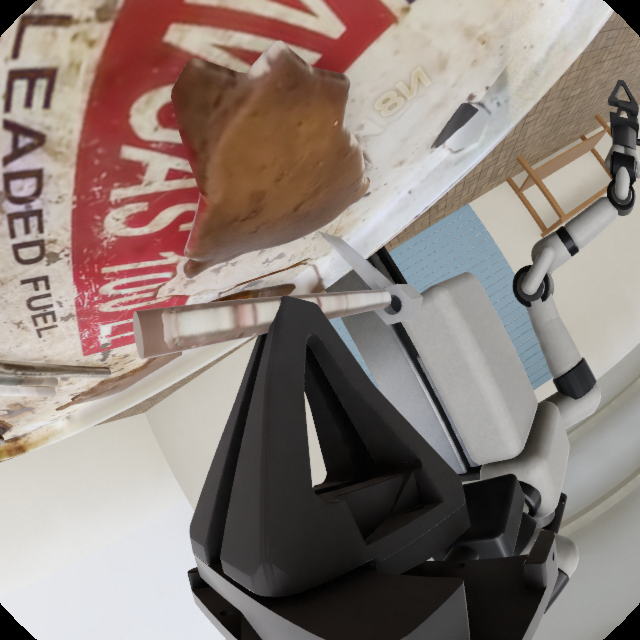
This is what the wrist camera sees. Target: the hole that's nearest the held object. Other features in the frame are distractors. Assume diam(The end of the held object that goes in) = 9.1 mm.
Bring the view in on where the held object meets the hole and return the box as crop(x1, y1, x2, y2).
crop(330, 250, 430, 350)
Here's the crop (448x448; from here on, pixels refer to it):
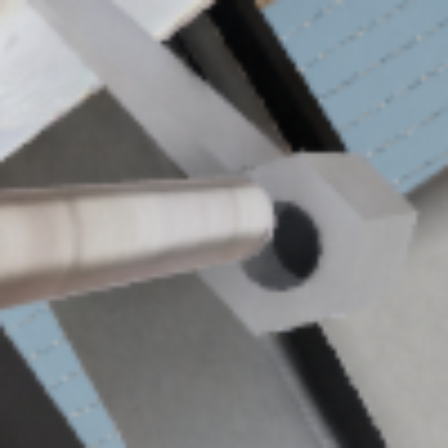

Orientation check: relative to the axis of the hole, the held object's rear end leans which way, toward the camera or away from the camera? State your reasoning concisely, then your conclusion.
Leading end at [243, 217]
30 mm back along its center line: [67, 241]
If it were straight, that would be at [133, 230]
The difference has a component of 70.6 px away from the camera
At about 10.34 px/mm, that's 70.6 / 10.34 = 6.8 mm
Its rear end leans asin(6.8 / 30) = 13° that way, so its leading end points toward the camera
Final answer: Away

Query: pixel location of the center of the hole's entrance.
[277, 245]

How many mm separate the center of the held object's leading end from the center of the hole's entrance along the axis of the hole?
4.5 mm

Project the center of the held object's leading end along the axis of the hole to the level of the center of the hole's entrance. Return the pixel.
[255, 215]
